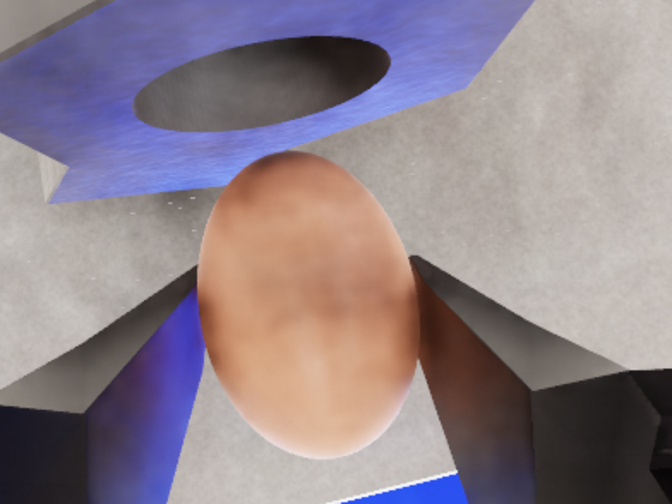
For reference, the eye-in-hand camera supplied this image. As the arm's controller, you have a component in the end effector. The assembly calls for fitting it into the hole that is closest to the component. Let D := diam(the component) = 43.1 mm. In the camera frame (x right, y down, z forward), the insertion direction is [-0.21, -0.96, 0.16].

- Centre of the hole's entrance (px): (265, 92)
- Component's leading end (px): (276, 152)
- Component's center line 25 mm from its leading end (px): (302, 274)
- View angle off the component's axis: 88°
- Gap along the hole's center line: 10.3 mm
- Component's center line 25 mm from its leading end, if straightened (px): (302, 276)
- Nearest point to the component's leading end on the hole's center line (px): (275, 143)
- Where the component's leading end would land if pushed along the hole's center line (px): (265, 103)
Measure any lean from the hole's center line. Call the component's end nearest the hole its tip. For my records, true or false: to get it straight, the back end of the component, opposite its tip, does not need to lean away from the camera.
True
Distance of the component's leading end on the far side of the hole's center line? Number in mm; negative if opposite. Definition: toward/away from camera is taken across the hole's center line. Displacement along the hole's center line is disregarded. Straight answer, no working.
+7.3
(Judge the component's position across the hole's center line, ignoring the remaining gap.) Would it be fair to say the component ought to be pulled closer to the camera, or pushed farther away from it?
pulled
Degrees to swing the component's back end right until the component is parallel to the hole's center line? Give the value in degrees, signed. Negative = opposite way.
0
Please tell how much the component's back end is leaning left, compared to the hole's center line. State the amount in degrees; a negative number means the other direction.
0
